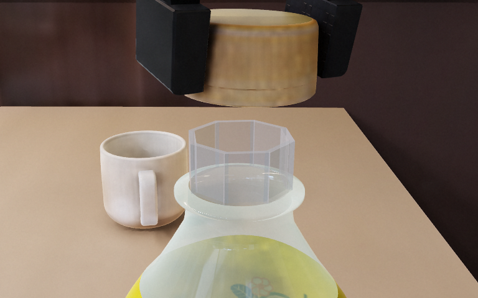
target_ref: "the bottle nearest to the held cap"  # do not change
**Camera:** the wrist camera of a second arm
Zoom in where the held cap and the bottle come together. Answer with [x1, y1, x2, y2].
[130, 20, 360, 250]
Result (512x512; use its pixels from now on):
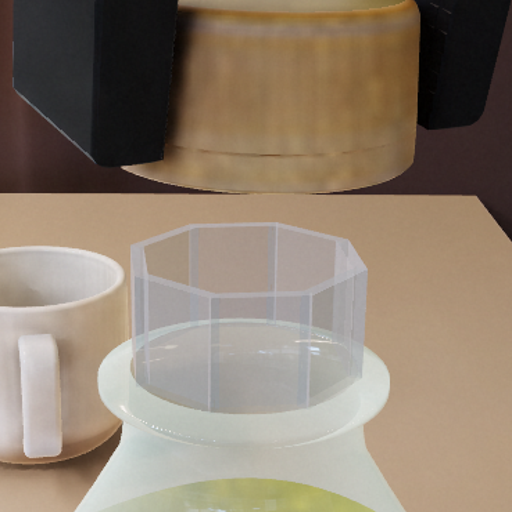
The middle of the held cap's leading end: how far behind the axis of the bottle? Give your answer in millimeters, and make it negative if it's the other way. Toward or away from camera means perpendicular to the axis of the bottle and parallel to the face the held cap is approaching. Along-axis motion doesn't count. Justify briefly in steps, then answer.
Leading end at (258, 153), bottle at (246, 256)
Gap along the axis ≈ 11.7 mm
Pushed straight on, it lands at (256, 261)
Its miss has a component of 5.0 px toward the viewer
Scale that way ≈ 3.05 px/mm
Offset = 5.0 / 3.05 = 1.6 mm
Final answer: -1.6
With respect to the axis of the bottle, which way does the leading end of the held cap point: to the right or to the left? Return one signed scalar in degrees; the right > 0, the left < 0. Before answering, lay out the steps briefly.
Leading end at (258, 153)
10 mm back along its center line: (262, 56)
If it were straight, that would be at (260, 56)
The difference has a component of 1.6 px to the right
At about 10.06 px/mm, that's 1.6 / 10.06 = 0.2 mm
Its back end leans asin(0.2 / 10) = 1° that way, so its leading end points to the left
Final answer: -1
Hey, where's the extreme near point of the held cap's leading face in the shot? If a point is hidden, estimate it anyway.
(258, 195)
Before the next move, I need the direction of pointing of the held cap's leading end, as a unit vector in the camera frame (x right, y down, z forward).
[-0.03, 0.94, 0.34]
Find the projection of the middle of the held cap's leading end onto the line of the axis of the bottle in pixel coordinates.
(248, 149)
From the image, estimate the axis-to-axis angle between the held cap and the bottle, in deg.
1
